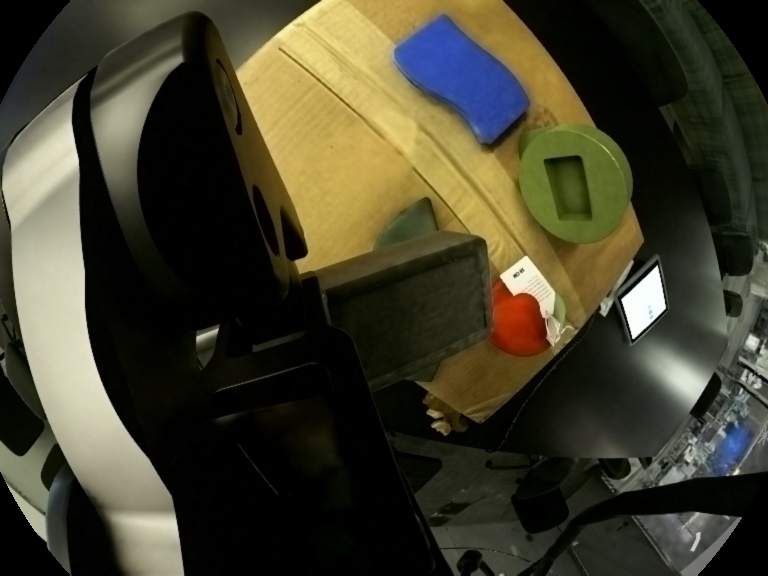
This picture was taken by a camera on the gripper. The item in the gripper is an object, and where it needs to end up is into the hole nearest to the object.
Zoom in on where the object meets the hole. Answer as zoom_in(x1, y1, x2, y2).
zoom_in(240, 0, 660, 420)
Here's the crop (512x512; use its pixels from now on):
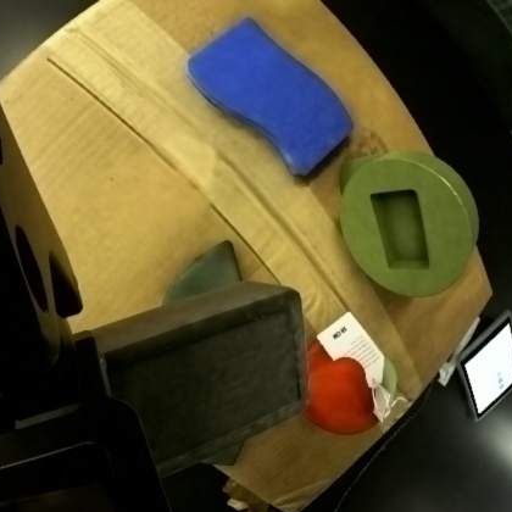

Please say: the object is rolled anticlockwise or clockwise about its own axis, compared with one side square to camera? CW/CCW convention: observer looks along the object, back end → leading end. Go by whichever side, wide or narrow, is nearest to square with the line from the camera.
Clockwise

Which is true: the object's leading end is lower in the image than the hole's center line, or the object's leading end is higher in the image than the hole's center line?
Lower

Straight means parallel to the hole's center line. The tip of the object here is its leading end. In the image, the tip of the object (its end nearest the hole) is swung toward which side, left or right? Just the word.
right

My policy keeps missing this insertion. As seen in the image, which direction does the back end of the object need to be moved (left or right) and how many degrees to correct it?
Right, 16 degrees

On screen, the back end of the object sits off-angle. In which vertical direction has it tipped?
Up

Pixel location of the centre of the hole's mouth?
(401,231)

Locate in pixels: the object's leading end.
(284,342)

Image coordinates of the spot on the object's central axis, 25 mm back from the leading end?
(231,364)

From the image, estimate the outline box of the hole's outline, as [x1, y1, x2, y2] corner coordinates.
[368, 188, 432, 270]

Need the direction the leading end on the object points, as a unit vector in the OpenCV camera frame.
[0.91, -0.34, 0.26]

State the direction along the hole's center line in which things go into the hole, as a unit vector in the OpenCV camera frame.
[0.75, -0.55, 0.36]

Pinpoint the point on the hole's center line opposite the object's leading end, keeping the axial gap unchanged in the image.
(287,340)

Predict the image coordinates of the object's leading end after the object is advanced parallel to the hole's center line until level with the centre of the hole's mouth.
(398,233)
